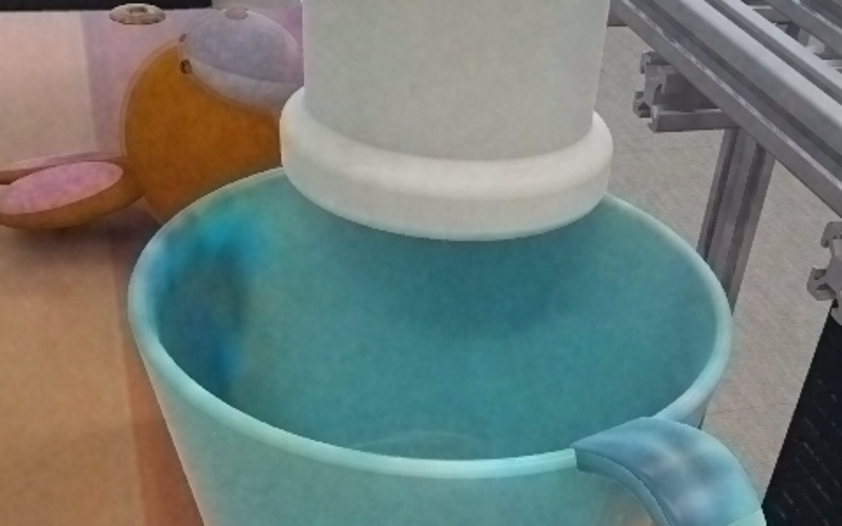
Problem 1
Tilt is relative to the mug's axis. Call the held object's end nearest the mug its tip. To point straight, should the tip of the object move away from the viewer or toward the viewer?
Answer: away
